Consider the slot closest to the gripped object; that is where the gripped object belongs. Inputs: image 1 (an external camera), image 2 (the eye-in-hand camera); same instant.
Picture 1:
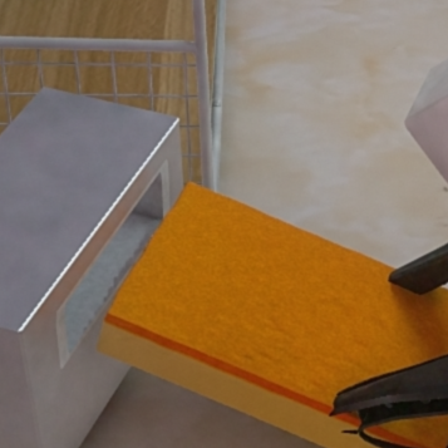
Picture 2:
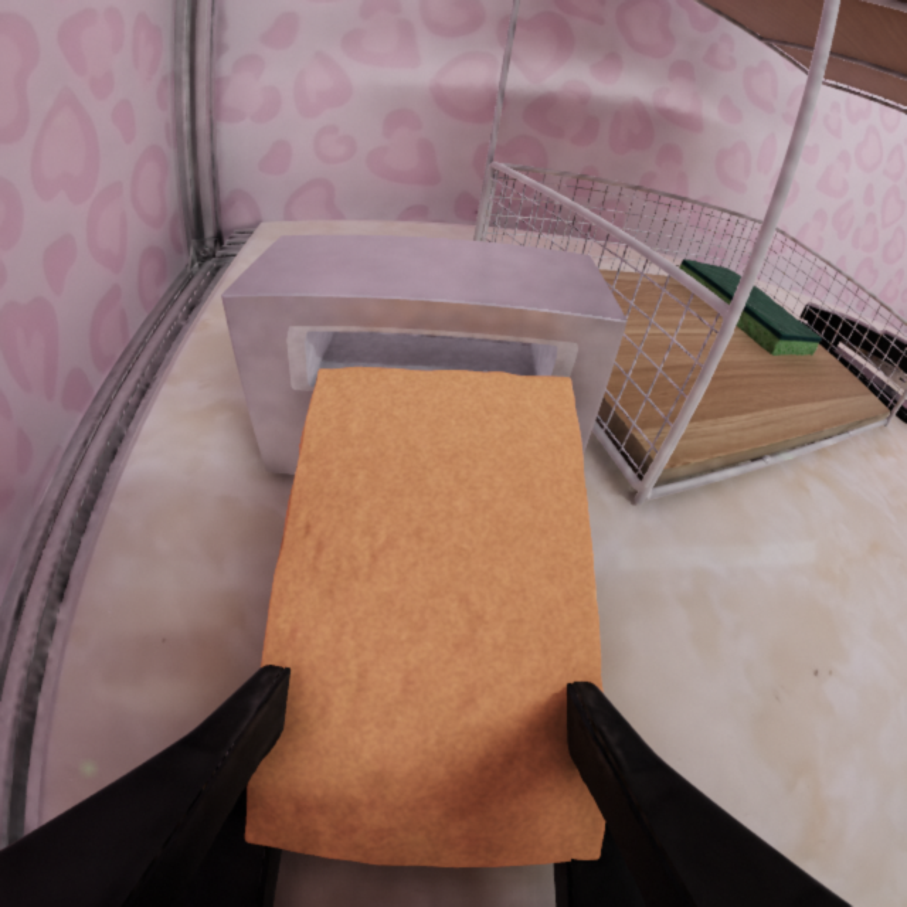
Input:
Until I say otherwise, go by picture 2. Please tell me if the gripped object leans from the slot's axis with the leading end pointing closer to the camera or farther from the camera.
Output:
Closer
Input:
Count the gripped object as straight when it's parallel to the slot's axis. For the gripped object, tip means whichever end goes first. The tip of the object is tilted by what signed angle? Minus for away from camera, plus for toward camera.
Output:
+15°
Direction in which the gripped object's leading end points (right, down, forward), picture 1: [-0.92, -0.39, -0.03]
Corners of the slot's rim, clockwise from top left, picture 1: [160, 171], [164, 217], [69, 354], [62, 306]
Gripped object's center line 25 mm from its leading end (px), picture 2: [435, 469]
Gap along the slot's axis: 7 mm
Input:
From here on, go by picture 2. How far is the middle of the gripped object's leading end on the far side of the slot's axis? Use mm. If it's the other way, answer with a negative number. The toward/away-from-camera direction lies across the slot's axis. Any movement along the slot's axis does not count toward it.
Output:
3
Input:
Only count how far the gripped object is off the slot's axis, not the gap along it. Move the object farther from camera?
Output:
No
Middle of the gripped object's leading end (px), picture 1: [142, 262]
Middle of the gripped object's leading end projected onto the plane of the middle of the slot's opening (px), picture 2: [441, 375]
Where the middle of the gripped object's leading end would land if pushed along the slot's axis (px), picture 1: [123, 257]
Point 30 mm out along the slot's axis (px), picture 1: [204, 280]
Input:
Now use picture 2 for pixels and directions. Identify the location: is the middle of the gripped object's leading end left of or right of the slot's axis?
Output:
Right
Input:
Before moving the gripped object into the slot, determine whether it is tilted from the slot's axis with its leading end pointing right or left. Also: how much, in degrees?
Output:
2° left
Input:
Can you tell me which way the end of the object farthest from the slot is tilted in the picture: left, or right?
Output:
Right
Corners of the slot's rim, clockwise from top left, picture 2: [301, 328], [558, 346], [544, 404], [309, 386]
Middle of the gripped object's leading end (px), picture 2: [440, 389]
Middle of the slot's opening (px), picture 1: [116, 258]
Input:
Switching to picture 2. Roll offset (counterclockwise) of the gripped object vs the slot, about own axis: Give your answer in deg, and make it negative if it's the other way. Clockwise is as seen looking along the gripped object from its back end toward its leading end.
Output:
1
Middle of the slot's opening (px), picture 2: [426, 365]
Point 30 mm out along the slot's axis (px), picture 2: [415, 438]
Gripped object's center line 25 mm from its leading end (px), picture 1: [213, 292]
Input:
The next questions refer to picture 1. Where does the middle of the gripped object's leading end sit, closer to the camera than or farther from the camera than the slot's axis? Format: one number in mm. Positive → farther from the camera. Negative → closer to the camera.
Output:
5
